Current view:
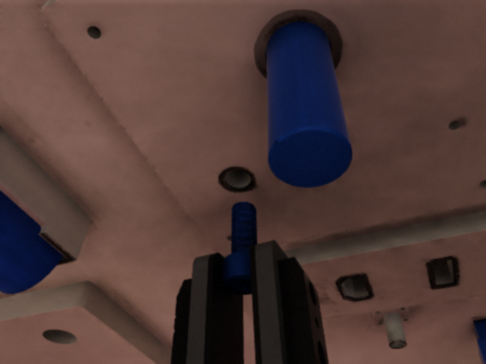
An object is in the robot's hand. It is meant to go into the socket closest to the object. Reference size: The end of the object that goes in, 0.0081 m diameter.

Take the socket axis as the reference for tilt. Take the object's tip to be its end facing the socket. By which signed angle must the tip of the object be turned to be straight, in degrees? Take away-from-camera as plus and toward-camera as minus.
+3°
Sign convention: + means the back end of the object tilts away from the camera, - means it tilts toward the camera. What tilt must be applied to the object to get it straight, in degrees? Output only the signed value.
-3
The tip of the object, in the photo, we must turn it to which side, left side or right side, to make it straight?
right
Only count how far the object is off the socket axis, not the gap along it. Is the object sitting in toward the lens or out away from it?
out
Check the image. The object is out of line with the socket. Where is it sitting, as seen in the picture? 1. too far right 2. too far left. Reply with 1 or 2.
1
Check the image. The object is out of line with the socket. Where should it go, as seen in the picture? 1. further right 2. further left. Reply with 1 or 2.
2
